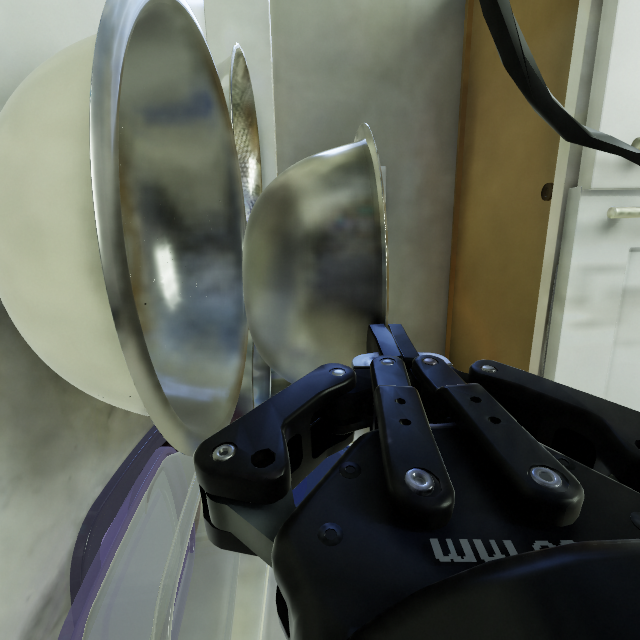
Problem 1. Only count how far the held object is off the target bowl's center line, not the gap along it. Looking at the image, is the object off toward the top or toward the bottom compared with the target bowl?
It's off toward the bottom of the image.
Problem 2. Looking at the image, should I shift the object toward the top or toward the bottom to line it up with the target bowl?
Shift it toward the top of the image.
